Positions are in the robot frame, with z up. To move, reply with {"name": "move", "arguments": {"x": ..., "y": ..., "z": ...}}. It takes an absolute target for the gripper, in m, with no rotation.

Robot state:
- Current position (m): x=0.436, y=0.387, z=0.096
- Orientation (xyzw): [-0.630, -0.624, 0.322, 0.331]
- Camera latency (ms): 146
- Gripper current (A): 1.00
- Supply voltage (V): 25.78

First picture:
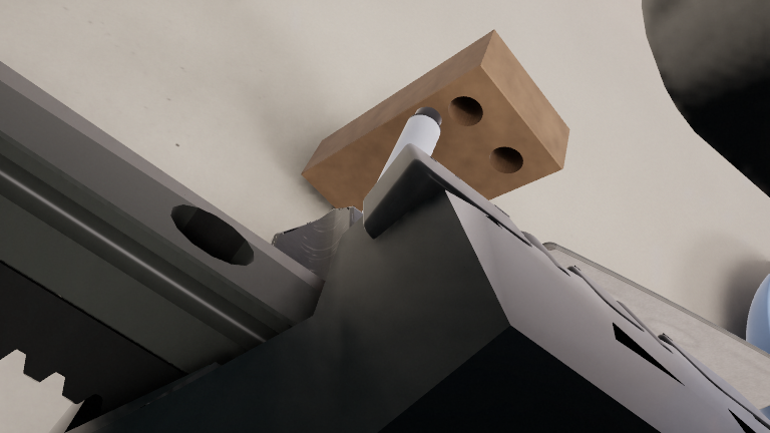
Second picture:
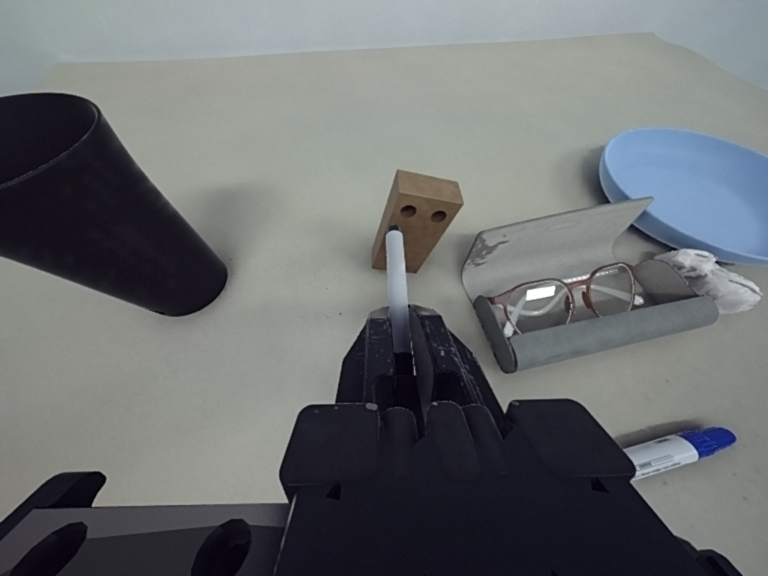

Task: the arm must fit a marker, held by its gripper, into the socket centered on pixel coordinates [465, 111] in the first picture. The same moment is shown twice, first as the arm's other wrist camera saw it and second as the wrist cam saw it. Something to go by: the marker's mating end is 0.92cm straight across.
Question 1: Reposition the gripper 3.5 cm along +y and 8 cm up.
{"name": "move", "arguments": {"x": 0.436, "y": 0.422, "z": 0.176}}
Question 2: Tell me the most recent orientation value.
[-0.630, -0.624, 0.322, 0.331]
